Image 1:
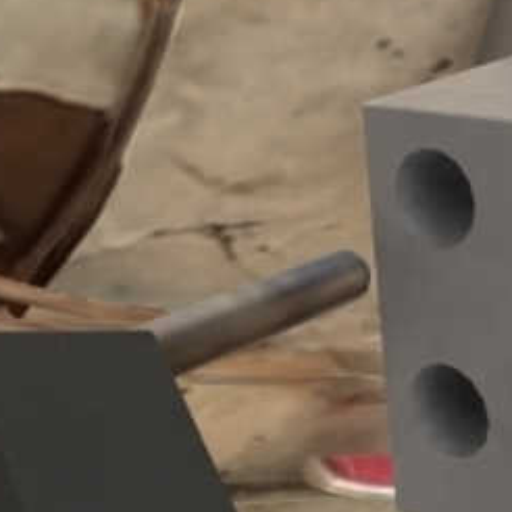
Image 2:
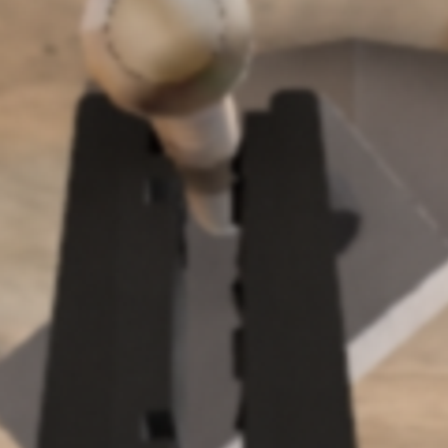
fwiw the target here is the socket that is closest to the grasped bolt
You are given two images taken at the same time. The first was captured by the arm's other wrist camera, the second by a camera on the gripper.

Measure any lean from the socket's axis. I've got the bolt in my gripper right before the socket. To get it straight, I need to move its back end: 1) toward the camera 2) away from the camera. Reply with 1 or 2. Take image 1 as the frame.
2
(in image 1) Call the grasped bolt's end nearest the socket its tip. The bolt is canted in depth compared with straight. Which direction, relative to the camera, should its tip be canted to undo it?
Toward the camera
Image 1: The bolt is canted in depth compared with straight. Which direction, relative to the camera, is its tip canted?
Away from the camera
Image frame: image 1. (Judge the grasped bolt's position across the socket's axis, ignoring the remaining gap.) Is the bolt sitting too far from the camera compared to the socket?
Yes
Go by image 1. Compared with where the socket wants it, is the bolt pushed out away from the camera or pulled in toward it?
Pushed out
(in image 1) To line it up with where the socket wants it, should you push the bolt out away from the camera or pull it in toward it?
Pull in
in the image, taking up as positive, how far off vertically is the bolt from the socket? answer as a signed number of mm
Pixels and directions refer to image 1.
-3.8 mm
